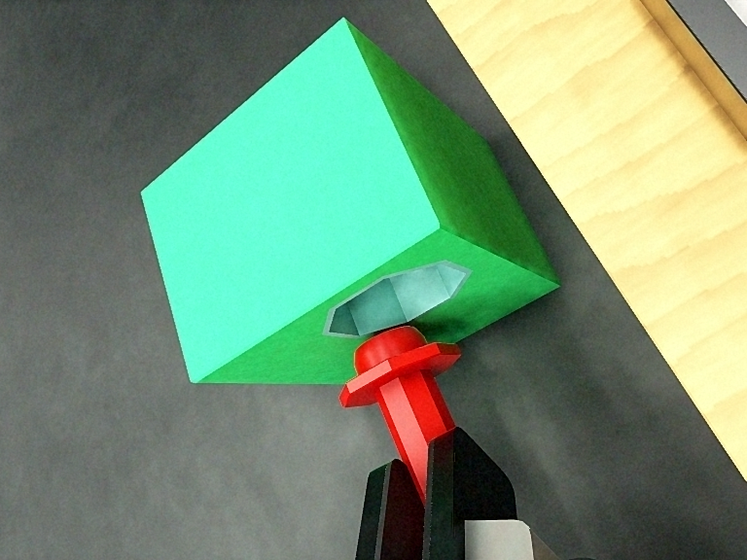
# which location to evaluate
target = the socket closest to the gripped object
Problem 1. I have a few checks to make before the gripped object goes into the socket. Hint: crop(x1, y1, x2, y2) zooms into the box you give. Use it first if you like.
crop(270, 220, 560, 510)
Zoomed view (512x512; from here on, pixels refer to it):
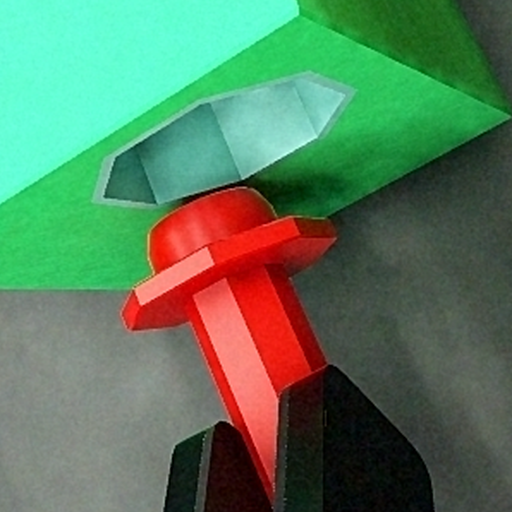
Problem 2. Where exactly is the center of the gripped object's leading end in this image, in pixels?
(202, 213)
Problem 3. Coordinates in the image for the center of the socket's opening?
(223, 146)
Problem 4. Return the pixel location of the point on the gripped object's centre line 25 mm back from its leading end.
(278, 388)
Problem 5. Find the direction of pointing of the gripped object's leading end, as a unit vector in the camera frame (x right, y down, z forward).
[-0.38, -0.86, 0.34]
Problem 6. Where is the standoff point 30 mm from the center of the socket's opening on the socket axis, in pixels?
(320, 379)
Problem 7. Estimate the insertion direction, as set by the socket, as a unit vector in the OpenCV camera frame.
[-0.35, -0.86, 0.37]
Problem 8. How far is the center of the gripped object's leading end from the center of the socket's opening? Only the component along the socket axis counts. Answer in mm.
2.3 mm
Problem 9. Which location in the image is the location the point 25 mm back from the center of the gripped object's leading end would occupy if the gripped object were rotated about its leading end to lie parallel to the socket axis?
(272, 390)
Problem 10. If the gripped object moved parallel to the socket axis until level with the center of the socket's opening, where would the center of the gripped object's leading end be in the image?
(196, 198)
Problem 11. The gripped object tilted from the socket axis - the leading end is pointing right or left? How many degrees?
Left, 2 degrees
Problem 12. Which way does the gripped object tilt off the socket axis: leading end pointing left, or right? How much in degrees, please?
Left, 2 degrees
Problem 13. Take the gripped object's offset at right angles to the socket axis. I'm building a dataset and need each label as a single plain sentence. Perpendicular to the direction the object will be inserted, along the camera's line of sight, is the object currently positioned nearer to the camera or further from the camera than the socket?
It is positioned further from the camera.
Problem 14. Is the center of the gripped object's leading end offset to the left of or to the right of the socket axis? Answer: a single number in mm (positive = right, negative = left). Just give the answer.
-5.8
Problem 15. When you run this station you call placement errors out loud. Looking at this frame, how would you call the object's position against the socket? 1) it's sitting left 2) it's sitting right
1
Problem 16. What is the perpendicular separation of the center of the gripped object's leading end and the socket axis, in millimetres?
16.8 mm
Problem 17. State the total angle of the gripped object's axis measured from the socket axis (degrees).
2 degrees
